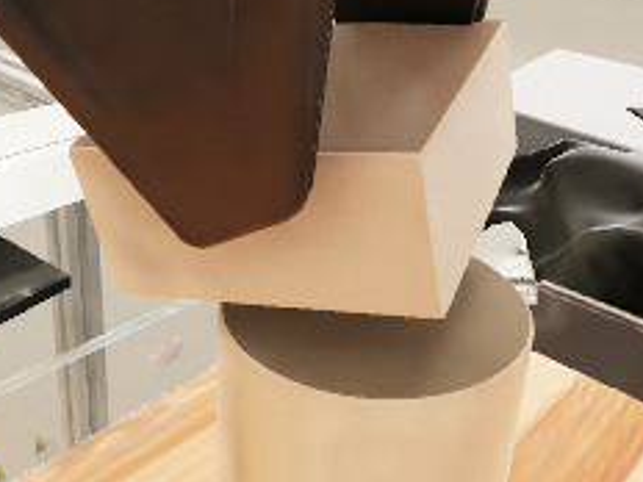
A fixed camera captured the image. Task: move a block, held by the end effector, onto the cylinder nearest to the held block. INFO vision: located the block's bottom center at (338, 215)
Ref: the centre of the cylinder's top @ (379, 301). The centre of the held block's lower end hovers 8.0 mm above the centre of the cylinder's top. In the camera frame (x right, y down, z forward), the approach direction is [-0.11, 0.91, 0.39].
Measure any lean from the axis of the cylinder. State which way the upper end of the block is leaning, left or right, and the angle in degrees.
Left, 13 degrees
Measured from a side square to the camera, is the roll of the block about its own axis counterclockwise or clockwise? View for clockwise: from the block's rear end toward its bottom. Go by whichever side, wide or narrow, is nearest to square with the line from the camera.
Clockwise
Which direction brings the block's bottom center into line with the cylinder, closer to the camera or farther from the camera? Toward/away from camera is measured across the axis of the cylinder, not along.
Closer
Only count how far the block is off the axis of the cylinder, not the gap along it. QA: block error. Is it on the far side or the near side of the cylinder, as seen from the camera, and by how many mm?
Far side, 2 mm
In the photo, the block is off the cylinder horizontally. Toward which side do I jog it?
The right side
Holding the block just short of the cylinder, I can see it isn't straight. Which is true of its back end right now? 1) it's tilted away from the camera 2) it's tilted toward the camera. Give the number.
2
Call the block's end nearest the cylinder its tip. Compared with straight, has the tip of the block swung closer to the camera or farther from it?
farther
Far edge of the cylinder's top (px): (382, 229)
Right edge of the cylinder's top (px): (534, 311)
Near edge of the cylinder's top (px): (376, 402)
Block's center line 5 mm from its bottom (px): (329, 169)
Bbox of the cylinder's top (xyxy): [217, 230, 535, 401]
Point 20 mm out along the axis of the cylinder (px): (398, 106)
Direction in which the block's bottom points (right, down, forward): [0.11, 0.88, 0.46]
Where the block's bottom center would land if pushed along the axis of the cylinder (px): (333, 288)
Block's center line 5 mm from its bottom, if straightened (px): (341, 167)
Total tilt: 13°
